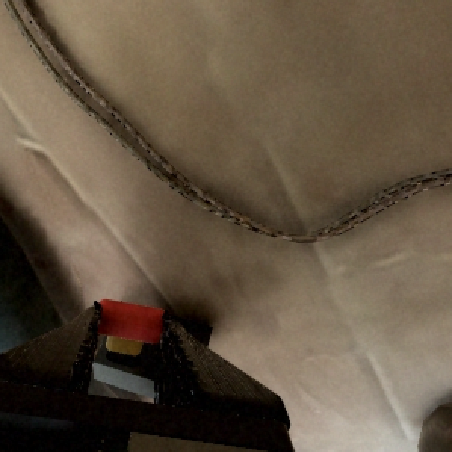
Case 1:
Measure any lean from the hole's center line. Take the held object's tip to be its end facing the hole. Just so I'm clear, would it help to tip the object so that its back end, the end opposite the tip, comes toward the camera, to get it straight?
No
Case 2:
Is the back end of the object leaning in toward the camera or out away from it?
toward
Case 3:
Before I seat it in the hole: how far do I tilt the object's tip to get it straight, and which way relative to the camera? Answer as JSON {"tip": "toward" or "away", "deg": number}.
{"tip": "toward", "deg": 5}
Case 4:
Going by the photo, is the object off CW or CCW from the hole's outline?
It's off 12° CCW.
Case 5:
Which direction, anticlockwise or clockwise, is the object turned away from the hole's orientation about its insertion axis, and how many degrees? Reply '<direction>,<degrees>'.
anticlockwise,12
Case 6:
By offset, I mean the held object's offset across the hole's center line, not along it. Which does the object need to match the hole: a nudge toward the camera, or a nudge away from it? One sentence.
It needs a nudge away from the camera.
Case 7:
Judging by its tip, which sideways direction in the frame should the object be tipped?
Right
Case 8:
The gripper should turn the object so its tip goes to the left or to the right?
So the tip goes to the right.
